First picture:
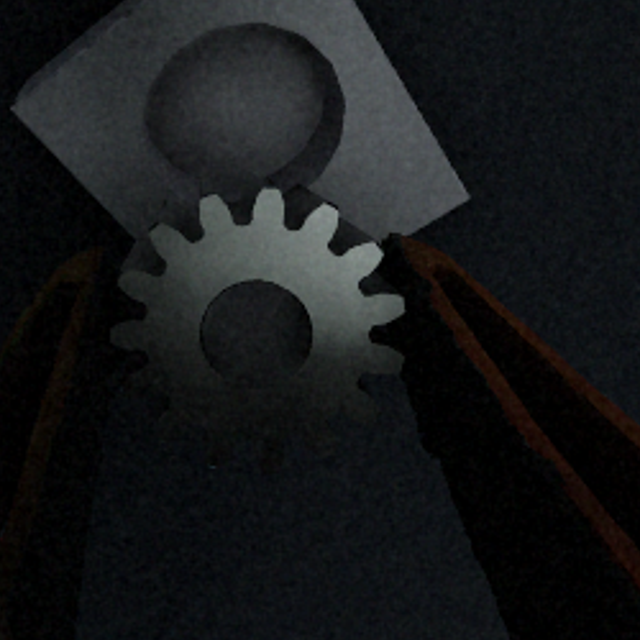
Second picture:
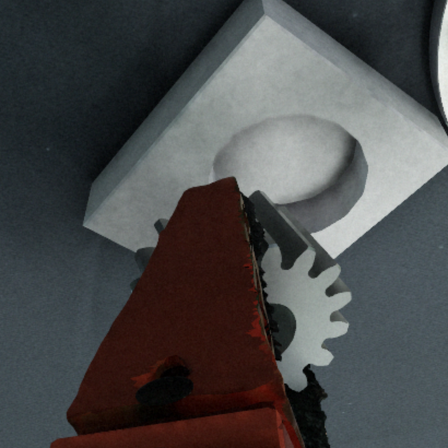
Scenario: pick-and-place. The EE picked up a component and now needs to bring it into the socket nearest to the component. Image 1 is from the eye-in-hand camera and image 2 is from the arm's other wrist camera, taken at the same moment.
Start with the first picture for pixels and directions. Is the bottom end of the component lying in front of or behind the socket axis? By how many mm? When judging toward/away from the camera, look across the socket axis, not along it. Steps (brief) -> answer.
The first picture: leading end at [243, 286], socket at [243, 126]
The second picture: leading end at [217, 266], socket at [288, 180]
Let g be the gap along the axis, d the offset away from the first picture's camera, and s the offset to the right in the first picture
s ≈ -9.7 mm
In the first picture it looks 27.0 mm out along the axis: 0.39 g + 0.91 d + 0.09 s = 27.0
In the second picture it looks 17.4 mm out along the axis: 0.63 g + 0.3 d + 0.71 s = 17.4
Solving: g = 30.1 mm, d = 17.7 mm
Final answer: Behind, 17.7 mm
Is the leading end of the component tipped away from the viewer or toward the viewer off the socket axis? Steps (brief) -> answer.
Leading end at [243, 286]
20 mm back along its center line: [252, 321]
If it were straight, that would be at [262, 364]
The difference has a component of 37.3 px toward the viewer
At about 5.0 px/mm, that's 37.3 / 5.0 = 7.5 mm
Its tail end leans asin(7.5 / 20) = 22° that way, so its leading end points away from the viewer
Final answer: Away
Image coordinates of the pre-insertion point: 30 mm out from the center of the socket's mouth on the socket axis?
[270, 190]
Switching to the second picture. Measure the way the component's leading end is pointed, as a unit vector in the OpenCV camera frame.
[-0.35, -0.39, 0.85]
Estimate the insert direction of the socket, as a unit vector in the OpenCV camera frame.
[-0.02, -0.58, 0.81]
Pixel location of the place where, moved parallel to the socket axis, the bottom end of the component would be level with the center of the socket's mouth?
[215, 186]
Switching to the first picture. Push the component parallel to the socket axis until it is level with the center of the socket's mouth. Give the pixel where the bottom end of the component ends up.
[223, 206]
